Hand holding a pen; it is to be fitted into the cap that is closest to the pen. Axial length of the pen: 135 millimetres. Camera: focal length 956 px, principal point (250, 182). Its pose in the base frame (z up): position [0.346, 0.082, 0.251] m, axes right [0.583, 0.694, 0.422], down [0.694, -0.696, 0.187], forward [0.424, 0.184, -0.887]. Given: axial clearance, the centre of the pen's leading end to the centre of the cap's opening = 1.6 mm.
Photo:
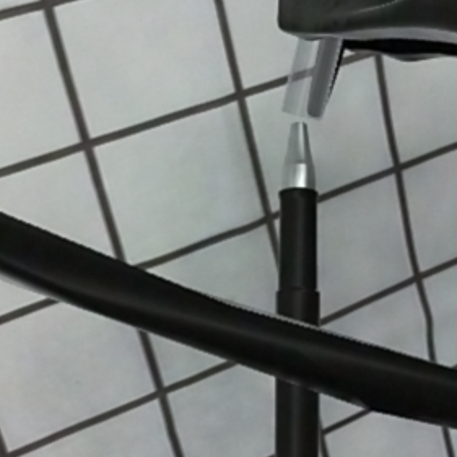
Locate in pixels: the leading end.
(298, 123)
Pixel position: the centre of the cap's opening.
(301, 116)
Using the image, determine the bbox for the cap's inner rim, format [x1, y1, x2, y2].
[282, 111, 320, 121]
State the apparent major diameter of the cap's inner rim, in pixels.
40 px
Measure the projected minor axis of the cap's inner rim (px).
0 px
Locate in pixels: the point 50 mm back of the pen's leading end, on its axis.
(297, 356)
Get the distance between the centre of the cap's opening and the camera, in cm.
21.7 cm
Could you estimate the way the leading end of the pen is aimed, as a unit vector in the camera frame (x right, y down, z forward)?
[0.02, -0.97, 0.25]
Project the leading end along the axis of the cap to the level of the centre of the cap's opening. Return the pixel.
(300, 116)
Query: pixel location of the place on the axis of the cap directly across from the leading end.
(299, 123)
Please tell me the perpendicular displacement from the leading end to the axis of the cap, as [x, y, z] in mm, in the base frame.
[3.4, 2.4, -7.1]
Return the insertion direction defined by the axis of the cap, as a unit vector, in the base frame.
[-0.58, 0.82, -0.01]
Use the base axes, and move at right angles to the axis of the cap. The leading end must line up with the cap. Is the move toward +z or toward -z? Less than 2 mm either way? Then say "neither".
-z
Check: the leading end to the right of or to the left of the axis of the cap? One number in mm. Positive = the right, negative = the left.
0
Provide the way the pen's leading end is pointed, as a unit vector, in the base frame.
[-0.55, 0.73, -0.40]
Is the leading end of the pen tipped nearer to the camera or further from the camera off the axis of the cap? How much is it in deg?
further, 20°
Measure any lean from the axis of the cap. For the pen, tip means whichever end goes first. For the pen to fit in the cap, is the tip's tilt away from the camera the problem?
Yes
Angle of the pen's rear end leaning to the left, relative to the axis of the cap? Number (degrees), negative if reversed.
-13
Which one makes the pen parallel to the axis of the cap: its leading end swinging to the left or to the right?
right
